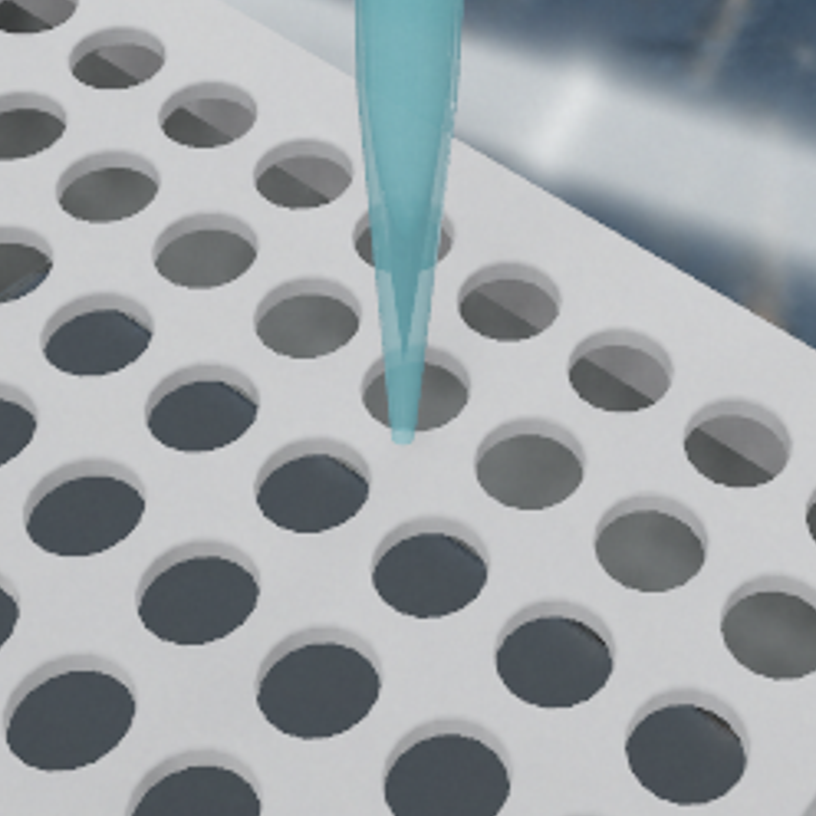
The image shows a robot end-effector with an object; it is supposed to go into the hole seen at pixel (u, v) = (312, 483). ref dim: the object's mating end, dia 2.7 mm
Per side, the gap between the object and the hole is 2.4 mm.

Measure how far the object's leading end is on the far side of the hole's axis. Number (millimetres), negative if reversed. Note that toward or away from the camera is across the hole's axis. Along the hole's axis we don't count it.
2

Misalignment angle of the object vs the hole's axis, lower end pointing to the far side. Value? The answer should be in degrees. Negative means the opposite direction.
-3.9

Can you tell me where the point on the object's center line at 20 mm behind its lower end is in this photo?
[406, 222]

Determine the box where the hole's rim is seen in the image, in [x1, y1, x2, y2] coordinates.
[254, 437, 370, 531]

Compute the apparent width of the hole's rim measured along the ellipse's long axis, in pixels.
116 px

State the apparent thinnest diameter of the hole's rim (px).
93 px

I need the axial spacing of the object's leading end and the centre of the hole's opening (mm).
1 mm

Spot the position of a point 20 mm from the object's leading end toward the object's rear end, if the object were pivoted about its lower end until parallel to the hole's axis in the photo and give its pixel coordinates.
[405, 238]
